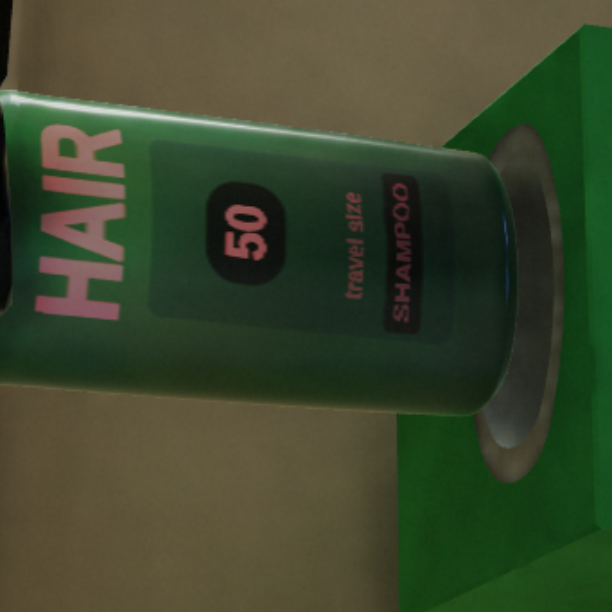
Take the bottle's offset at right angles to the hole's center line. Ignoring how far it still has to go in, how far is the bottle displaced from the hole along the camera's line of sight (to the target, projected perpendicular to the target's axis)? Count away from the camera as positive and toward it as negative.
-5 mm

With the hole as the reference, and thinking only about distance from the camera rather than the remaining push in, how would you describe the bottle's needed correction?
Further from the camera

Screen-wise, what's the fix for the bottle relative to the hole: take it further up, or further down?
Take it further down on the screen.
